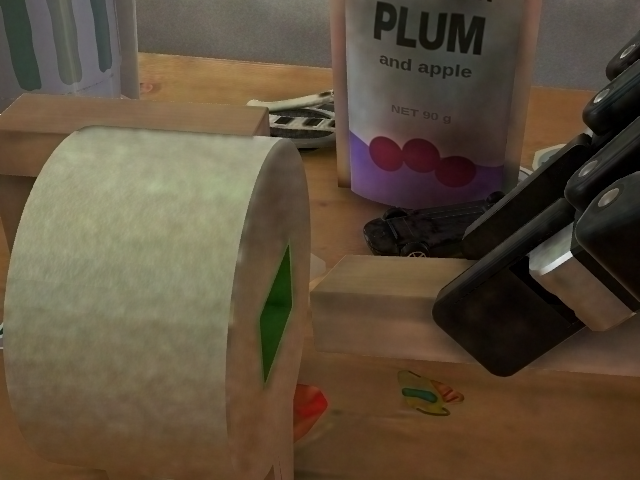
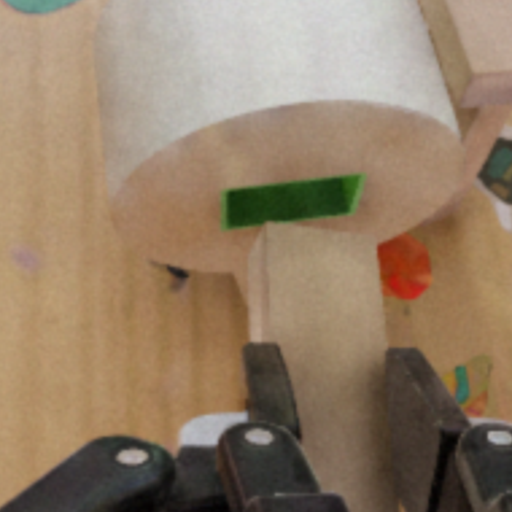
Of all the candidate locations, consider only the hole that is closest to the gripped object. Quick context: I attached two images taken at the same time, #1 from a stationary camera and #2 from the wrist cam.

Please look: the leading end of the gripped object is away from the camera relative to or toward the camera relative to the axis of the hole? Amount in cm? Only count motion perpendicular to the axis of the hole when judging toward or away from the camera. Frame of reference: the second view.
Toward, 0.30 cm
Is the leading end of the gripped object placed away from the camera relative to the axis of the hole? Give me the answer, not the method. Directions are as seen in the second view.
No
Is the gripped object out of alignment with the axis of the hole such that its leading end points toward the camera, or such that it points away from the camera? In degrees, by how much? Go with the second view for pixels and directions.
Away, 10°
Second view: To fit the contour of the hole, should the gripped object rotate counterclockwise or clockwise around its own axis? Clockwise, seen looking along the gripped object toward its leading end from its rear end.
Counterclockwise
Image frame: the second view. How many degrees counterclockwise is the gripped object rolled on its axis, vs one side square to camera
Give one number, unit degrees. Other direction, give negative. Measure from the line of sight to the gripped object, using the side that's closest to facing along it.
-21
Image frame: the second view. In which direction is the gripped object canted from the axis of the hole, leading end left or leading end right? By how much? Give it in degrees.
Right, 6°
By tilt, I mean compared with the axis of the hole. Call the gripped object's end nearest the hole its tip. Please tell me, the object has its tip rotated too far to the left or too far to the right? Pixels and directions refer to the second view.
Too far to the right.
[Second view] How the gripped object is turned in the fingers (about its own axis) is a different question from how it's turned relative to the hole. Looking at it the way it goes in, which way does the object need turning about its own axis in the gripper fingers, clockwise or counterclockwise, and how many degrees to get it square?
10° counterclockwise
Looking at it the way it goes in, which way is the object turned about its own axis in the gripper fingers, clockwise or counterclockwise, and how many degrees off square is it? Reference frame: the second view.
10° clockwise
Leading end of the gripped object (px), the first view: (330, 301)
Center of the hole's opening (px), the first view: (277, 311)
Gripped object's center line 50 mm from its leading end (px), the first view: (551, 314)
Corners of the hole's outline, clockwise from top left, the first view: (288, 243), (292, 305), (264, 384), (259, 318)
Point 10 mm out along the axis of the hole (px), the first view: (319, 316)
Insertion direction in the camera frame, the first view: [-0.98, -0.09, 0.17]
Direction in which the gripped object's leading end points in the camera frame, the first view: [-0.93, -0.03, 0.36]
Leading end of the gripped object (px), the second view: (310, 245)
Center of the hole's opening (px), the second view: (291, 202)
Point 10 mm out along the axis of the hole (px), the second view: (299, 242)
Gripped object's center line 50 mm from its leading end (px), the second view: (323, 467)
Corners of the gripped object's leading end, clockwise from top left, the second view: (264, 219), (376, 235), (352, 269), (246, 255)
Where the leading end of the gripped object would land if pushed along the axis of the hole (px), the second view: (300, 195)
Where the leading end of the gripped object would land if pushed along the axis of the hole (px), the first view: (278, 296)
